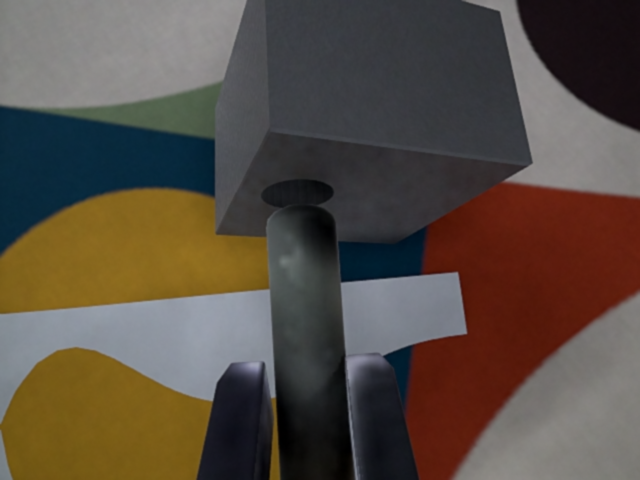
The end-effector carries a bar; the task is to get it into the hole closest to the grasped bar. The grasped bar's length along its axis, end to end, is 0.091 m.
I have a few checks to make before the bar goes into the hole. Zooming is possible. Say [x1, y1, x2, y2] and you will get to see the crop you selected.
[200, 110, 570, 480]
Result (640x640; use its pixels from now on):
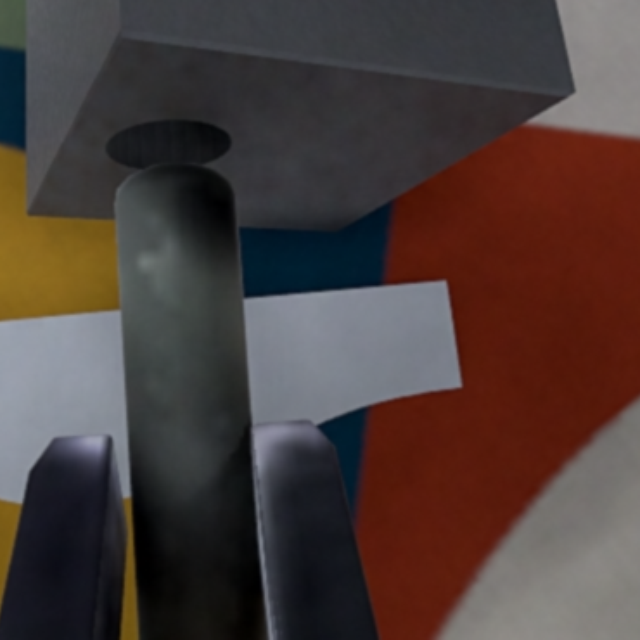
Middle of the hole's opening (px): (168, 147)
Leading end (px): (172, 163)
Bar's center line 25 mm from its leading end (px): (185, 360)
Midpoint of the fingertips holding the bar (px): (192, 482)
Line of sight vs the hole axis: 67 degrees
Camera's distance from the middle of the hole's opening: 10.7 cm
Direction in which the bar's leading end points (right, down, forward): [-0.07, -0.99, 0.11]
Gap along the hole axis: 3.1 mm
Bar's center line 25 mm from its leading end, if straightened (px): (183, 359)
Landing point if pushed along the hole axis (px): (171, 141)

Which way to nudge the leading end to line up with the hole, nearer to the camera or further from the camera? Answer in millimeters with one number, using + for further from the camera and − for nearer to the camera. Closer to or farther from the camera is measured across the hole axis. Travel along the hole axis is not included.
1.8

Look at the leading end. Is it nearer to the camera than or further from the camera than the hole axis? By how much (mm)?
1.8 mm nearer

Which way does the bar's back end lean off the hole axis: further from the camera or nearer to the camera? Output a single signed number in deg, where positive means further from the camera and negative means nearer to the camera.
11

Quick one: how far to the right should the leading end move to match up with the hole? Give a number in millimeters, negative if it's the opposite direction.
-0.4

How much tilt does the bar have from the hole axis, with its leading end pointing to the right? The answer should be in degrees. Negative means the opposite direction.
0
